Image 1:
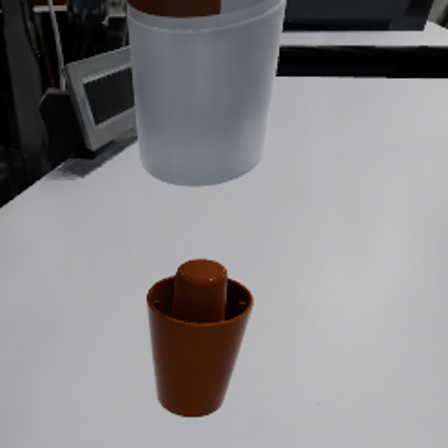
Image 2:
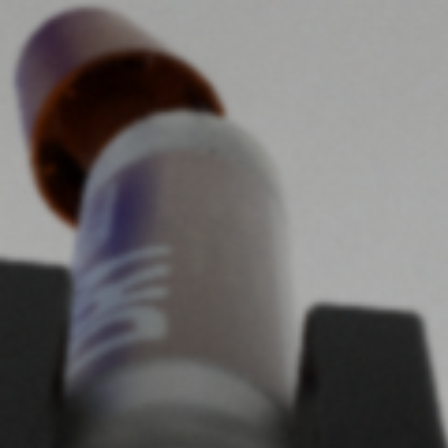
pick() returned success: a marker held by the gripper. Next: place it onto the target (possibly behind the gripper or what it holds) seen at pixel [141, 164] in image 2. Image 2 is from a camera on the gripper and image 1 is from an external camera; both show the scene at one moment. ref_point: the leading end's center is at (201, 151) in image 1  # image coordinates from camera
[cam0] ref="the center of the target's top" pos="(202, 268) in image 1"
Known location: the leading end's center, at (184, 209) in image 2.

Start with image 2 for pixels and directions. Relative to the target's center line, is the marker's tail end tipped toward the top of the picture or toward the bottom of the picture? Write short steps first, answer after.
Leading end at (184, 209)
50 mm back along its center line: (179, 360)
If it were straight, that would be at (331, 439)
The difference has a component of 85.5 px toward the top of the picture
At about 12.94 px/mm, that's 85.5 / 12.94 = 6.6 mm
Its tail end leans asin(6.6 / 50) = 8° that way, so its leading end points toward the bottom of the picture
=> Up
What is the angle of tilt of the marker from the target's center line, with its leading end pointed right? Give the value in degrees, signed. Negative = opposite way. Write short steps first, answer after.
Leading end at (184, 209)
50 mm back along its center line: (179, 360)
If it were straight, that would be at (331, 439)
The difference has a component of 147.4 px left
At about 13.67 px/mm, that's 147.4 / 13.67 = 10.8 mm
Its tail end leans asin(10.8 / 50) = 12° that way, so its leading end points right
=> 12
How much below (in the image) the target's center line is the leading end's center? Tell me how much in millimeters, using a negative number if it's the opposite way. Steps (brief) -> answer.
Leading end at (184, 209), target at (141, 164)
Gap along the axis ≈ 17.2 mm
Pushed straight on, it lands at (145, 147)
Its miss has a component of 17.2 px toward the top of the picture
Scale that way ≈ 10.22 px/mm
Offset = 17.2 / 10.22 = 1.7 mm
=> -1.7
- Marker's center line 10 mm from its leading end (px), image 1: (203, 66)
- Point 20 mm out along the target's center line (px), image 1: (215, 128)
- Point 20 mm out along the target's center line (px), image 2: (187, 238)
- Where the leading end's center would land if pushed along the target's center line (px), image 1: (192, 268)
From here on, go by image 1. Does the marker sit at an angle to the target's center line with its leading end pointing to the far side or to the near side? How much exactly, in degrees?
Far side, 14 degrees
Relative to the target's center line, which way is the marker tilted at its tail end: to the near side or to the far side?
Near side
